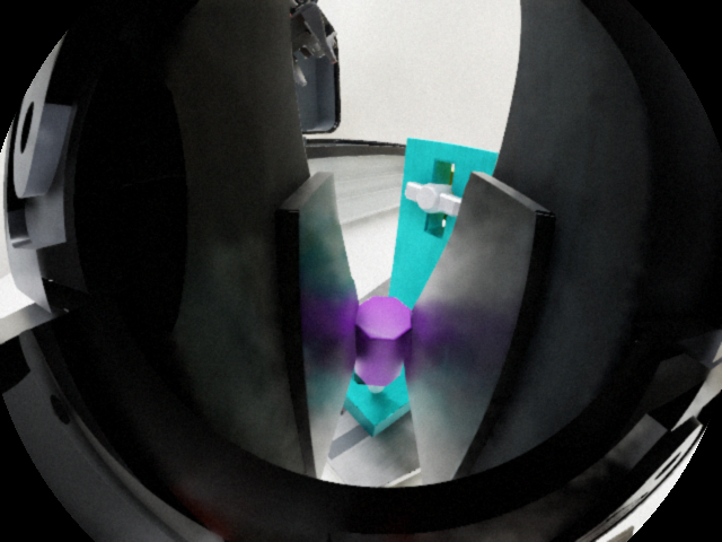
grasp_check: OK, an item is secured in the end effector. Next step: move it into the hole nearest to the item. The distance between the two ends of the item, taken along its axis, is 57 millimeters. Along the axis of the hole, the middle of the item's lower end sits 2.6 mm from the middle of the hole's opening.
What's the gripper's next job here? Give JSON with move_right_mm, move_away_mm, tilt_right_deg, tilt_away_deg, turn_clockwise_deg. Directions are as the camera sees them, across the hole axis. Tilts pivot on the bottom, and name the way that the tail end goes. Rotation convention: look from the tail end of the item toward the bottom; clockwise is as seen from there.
{"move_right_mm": -7.1, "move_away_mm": 8.8, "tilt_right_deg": 2, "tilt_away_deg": 12, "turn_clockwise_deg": 0}
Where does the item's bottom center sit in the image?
[375, 388]
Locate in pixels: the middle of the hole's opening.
[362, 375]
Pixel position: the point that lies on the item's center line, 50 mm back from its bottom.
[382, 328]
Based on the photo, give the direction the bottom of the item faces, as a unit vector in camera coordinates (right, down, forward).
[0.00, 0.75, 0.66]
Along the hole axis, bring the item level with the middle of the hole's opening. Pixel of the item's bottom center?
[374, 391]
